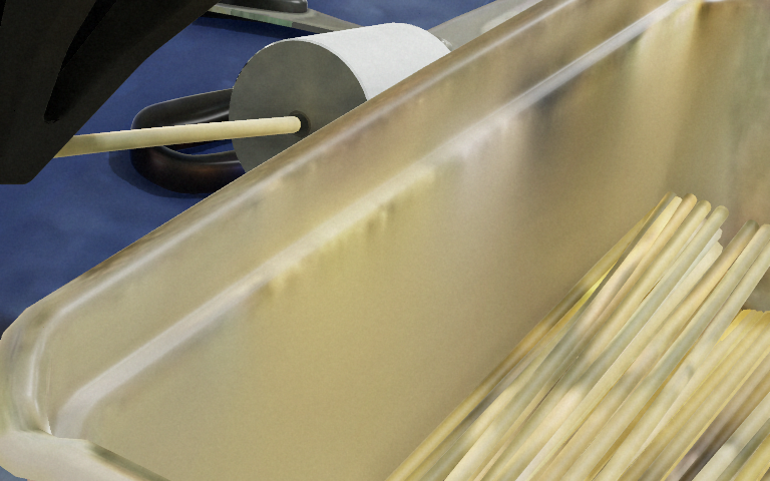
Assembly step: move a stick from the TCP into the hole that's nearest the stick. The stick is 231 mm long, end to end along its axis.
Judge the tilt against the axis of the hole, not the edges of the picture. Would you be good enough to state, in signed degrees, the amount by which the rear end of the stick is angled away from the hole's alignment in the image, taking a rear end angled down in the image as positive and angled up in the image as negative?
-3°
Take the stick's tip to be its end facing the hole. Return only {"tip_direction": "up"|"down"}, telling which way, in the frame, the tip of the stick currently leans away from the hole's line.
{"tip_direction": "down"}
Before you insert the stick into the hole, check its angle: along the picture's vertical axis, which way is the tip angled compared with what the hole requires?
Down
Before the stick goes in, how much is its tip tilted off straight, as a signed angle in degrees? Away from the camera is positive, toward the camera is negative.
+3°
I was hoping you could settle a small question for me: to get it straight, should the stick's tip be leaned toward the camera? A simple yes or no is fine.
Yes
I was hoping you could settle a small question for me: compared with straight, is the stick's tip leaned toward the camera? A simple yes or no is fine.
No
